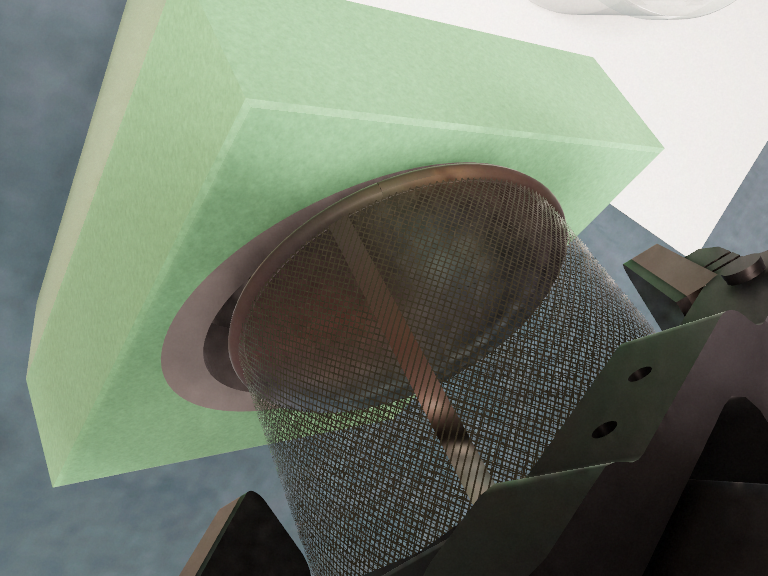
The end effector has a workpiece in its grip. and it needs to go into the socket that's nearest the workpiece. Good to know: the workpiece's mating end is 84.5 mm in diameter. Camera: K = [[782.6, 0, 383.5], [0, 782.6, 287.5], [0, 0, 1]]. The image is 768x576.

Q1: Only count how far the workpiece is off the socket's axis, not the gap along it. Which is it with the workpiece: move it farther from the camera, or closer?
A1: Move it farther from the camera, 15 mm.
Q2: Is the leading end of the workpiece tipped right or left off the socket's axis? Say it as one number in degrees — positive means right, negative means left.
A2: 1
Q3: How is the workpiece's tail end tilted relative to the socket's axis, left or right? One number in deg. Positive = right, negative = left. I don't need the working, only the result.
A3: -1
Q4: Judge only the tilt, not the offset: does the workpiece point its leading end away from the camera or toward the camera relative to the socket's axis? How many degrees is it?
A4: Away, 9°
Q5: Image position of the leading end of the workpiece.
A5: (402, 299)
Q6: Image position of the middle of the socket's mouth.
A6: (365, 305)
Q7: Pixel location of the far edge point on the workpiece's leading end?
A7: (437, 374)
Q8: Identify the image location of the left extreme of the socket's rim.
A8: (217, 380)
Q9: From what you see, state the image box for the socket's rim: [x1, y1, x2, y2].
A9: [203, 193, 512, 393]
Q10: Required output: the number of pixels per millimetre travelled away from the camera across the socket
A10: 1.7
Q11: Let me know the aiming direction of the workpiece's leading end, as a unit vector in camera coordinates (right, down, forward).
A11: [-0.36, -0.74, 0.57]
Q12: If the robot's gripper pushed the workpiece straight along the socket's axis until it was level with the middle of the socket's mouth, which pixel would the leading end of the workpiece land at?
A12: (384, 265)
